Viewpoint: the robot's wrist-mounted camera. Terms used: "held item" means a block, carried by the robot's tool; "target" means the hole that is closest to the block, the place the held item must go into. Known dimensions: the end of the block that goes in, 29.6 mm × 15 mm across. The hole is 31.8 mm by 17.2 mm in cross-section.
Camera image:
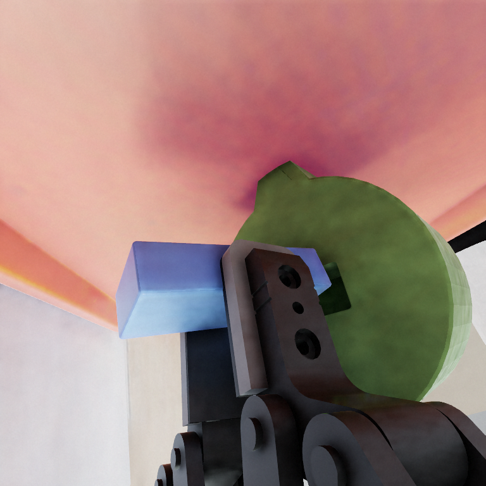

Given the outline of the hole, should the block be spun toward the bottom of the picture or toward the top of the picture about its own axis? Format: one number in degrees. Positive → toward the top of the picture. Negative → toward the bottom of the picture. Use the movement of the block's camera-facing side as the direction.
-11
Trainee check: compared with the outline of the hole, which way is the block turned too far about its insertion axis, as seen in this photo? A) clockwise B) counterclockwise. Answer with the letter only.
B
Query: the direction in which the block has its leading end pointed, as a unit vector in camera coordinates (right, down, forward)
[0.86, 0.04, 0.52]
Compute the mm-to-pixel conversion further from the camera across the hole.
2.3
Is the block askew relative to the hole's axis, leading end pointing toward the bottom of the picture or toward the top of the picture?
up
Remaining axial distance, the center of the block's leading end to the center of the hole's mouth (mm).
4.6 mm
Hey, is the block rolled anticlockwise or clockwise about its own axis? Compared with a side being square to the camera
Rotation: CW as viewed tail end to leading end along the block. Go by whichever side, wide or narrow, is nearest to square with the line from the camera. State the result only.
anticlockwise
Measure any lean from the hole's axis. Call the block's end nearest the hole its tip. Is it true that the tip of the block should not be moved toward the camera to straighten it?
Yes
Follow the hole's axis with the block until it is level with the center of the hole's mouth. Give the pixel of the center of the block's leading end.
(306,286)
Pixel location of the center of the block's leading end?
(300,286)
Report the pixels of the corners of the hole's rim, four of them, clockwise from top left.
(268,286), (336,260), (351,308), (277,328)
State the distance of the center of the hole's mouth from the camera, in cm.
12.1 cm
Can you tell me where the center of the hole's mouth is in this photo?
(305,296)
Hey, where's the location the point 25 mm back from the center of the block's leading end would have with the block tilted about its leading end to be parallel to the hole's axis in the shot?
(256,282)
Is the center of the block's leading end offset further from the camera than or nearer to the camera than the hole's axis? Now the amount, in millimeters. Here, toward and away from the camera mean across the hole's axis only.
0.2 mm nearer
